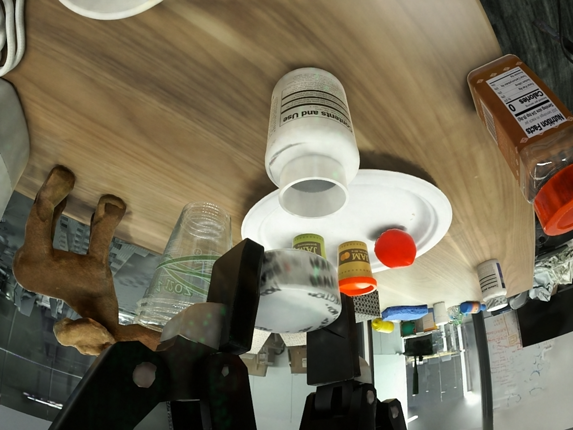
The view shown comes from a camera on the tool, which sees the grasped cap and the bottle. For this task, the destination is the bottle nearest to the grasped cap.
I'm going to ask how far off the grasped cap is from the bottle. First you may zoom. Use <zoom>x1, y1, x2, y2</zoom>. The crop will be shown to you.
<zoom>210, 100, 460, 350</zoom>
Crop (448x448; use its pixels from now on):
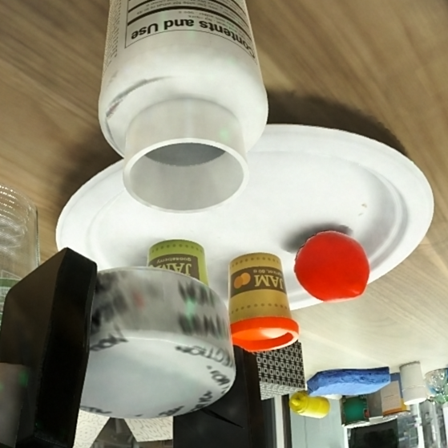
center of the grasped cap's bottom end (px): (138, 318)
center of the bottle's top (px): (186, 180)
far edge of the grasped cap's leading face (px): (141, 360)
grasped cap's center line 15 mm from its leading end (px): (137, 380)
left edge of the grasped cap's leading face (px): (50, 318)
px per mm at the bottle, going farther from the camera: 2.4
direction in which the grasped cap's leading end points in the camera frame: [0.01, -0.70, 0.72]
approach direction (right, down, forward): [0.03, -0.84, 0.54]
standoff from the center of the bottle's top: 34.3 mm
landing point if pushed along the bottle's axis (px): (141, 188)
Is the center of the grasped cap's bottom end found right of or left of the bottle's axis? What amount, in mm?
left, 11.1 mm
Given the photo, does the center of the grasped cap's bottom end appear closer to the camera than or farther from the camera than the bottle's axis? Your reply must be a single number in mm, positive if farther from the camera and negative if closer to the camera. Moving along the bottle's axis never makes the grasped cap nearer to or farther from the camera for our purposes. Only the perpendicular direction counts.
3.2
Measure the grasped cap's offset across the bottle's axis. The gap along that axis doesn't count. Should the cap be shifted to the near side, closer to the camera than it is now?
Yes
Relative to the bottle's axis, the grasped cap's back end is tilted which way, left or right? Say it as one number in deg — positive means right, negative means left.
1
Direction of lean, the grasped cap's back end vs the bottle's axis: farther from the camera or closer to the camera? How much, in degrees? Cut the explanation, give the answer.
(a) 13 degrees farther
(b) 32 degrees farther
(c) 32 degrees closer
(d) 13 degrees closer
d
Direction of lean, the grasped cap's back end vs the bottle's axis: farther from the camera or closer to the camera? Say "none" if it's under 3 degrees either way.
closer
